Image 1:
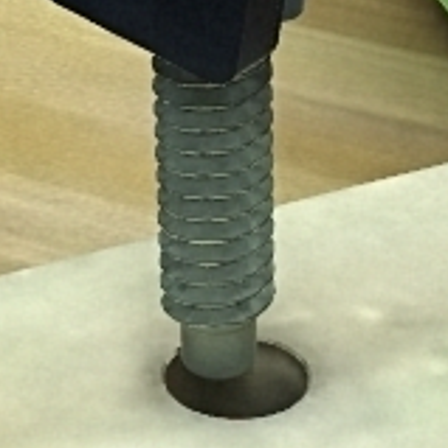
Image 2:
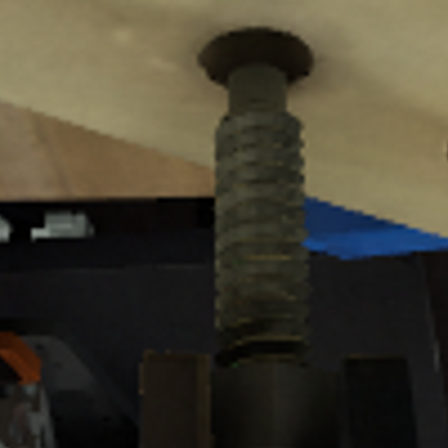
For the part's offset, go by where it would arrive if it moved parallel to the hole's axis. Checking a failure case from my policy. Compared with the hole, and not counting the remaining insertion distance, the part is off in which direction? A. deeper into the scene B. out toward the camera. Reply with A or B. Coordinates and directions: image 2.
A
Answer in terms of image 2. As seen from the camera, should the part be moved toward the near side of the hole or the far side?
near
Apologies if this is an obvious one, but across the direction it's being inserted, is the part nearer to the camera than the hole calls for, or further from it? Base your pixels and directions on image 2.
further
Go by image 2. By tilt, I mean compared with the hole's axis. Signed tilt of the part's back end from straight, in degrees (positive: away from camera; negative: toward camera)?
+2°
